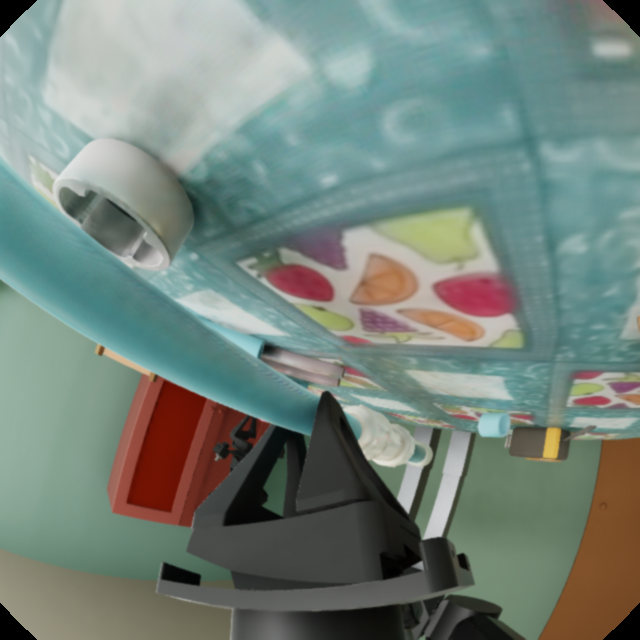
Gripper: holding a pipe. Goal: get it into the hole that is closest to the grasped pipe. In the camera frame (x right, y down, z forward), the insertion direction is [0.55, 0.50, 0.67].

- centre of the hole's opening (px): (350,428)
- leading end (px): (347,430)
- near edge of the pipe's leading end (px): (361,436)
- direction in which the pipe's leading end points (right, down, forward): [0.45, 0.48, 0.75]
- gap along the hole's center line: 8.3 mm
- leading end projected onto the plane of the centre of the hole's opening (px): (353,433)

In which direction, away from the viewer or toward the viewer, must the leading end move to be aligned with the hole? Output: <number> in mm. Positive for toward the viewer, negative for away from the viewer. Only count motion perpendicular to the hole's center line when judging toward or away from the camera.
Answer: -4.2

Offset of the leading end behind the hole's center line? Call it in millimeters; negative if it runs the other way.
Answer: -4.2

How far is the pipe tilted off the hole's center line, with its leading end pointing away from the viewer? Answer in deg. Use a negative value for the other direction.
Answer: 7

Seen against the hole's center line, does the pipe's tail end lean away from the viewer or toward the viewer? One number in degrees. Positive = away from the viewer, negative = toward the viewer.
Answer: -7
